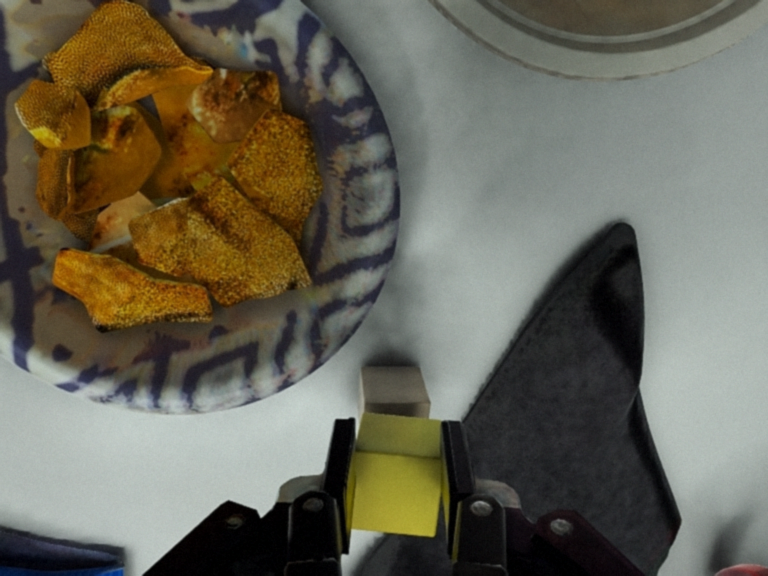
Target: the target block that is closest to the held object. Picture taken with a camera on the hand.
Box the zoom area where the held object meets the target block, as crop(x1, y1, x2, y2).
crop(270, 360, 480, 570)
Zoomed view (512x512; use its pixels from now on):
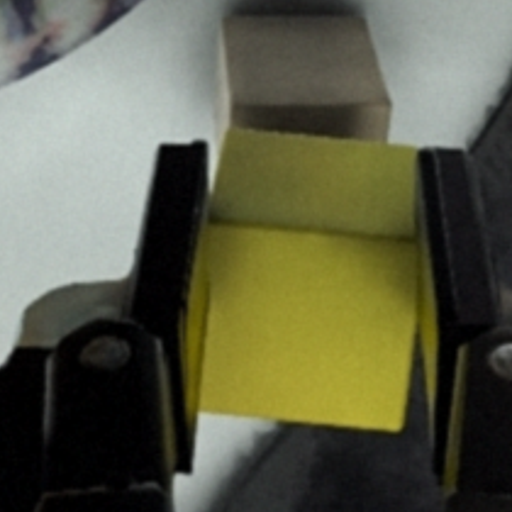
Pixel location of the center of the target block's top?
(307, 160)
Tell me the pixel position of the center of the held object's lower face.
(312, 222)
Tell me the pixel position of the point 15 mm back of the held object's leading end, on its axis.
(312, 275)
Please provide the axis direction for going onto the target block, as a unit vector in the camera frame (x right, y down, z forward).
[-0.13, -0.37, 0.92]
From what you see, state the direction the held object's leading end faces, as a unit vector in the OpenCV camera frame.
[0.02, -0.23, 0.97]
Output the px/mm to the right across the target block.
6.1
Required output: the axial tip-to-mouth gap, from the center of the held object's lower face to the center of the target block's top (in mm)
18.3
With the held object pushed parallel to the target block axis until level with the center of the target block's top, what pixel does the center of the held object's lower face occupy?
(295, 152)
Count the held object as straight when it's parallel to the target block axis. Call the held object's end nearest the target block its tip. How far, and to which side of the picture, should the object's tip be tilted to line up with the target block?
7° to the left
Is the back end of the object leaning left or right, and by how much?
Left, 7°
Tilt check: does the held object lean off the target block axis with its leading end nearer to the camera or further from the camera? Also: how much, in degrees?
11° further
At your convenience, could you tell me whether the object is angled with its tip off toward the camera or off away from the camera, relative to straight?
Away
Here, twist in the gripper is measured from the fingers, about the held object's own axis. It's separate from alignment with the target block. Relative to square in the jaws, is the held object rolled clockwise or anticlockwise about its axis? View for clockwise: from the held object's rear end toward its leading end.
clockwise
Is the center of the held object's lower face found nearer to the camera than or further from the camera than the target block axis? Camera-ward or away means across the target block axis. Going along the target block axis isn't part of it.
nearer
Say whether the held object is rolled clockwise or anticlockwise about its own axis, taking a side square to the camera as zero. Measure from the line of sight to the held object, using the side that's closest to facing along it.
clockwise
